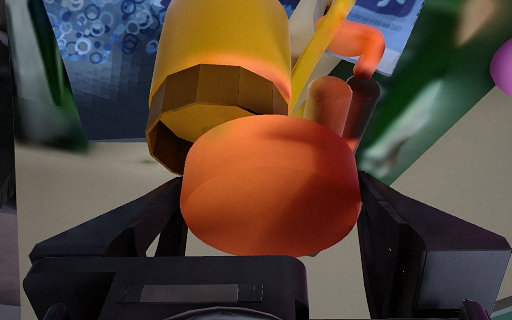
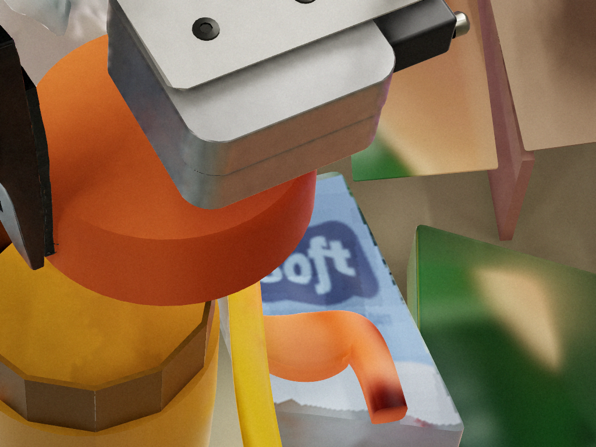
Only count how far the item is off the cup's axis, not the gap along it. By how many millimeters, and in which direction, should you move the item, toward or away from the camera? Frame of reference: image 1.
6.9 mm away from the camera
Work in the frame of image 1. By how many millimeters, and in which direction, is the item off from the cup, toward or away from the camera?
6.9 mm toward the camera
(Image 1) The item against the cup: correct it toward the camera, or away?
away
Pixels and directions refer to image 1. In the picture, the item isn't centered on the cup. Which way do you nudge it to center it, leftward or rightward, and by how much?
Leftward, 23.3 mm
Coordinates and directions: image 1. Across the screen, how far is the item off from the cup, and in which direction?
23.3 mm to the right
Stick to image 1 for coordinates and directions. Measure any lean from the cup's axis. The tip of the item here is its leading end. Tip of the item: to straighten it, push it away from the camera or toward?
Toward
